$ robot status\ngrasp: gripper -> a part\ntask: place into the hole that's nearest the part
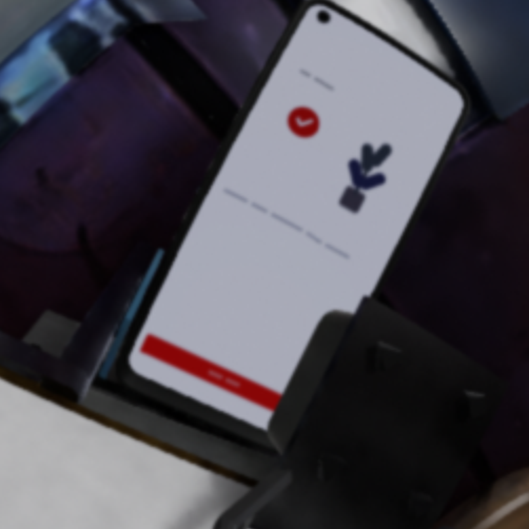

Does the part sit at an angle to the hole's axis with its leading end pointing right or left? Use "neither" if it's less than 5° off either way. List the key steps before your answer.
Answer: Leading end at (200, 419)
50 mm back along its center line: (263, 298)
If it were straight, that would be at (261, 297)
The difference has a component of 2.3 px right
At about 2.86 px/mm, that's 2.3 / 2.86 = 0.8 mm
Its back end leans asin(0.8 / 50) = 1° that way, so its leading end points left
Answer: neither
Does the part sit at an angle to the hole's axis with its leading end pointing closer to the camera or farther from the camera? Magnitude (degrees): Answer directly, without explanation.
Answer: 2° closer
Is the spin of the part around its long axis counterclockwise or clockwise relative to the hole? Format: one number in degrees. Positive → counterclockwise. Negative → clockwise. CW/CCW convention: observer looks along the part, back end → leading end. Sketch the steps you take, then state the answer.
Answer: Across its leading end, its midline runs from (118, 382) to (277, 452)
Matched to the hole, that would run from (117, 385) to (276, 449)
So it's rolled about 4° clockwise
Answer: -4
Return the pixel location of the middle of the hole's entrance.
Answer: (151, 402)
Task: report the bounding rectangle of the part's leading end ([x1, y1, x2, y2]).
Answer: [118, 381, 279, 454]
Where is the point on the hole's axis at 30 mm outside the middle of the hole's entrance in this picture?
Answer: (183, 333)
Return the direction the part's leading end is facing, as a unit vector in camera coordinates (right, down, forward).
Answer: [-0.45, 0.86, 0.23]
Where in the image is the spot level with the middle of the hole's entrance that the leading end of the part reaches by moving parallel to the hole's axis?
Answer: (194, 431)
